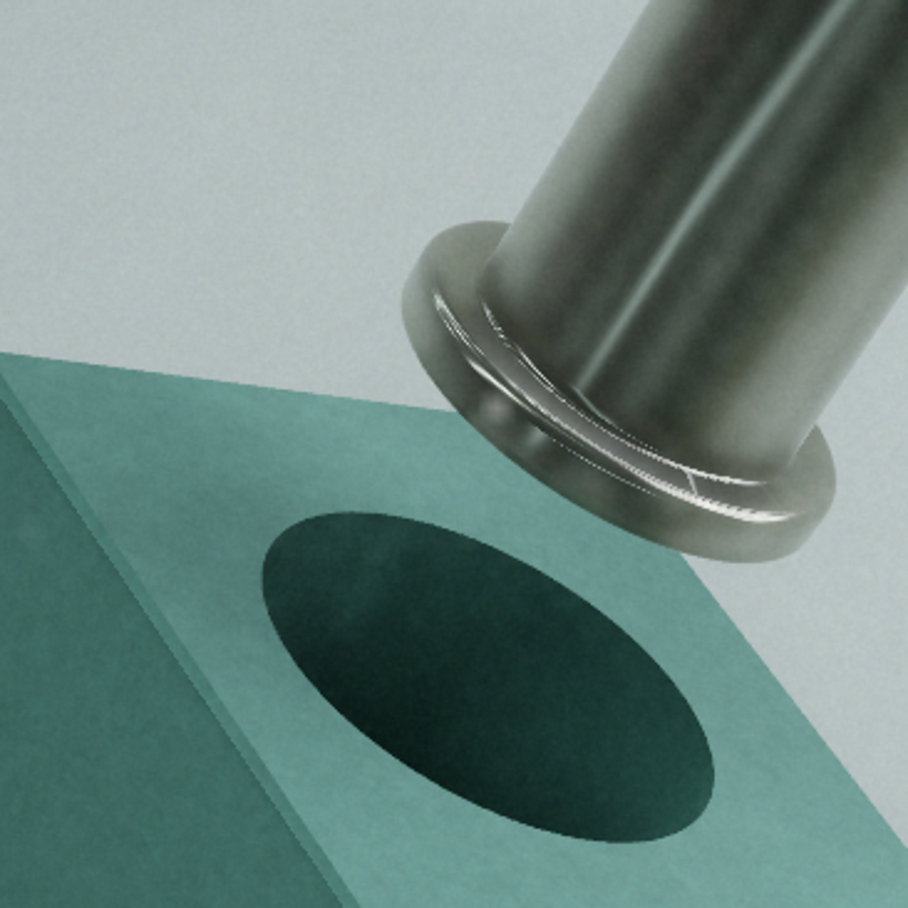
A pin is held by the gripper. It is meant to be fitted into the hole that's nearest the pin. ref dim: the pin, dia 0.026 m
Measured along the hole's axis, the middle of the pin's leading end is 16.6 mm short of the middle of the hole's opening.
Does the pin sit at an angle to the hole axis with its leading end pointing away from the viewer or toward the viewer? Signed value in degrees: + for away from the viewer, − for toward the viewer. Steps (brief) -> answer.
If it were straight, the pin would be seen about 66° from end-on
It's seen about 67° from end-on
Its rear end leans 67 - 66 = 1° away from the viewer, so its leading end points toward the viewer
Final answer: -1

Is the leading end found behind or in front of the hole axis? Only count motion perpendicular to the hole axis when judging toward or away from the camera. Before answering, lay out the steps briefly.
Leading end at (606, 414), hole at (493, 673)
Gap along the axis ≈ 16.6 mm
Pushed straight in, it lands at (469, 643)
Its miss has a component of 14.1 px away from the viewer
Scale that way ≈ 8.31 px/mm
Offset = 14.1 / 8.31 = 1.7 mm
Final answer: Behind

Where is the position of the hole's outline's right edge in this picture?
(709, 802)

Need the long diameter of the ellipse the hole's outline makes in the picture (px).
507 px

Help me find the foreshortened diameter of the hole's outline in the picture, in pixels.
236 px

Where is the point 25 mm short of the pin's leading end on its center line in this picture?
(842, 46)

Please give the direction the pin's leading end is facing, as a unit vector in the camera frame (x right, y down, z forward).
[-0.55, 0.72, 0.43]

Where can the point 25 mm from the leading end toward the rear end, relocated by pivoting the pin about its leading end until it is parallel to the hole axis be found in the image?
(830, 42)
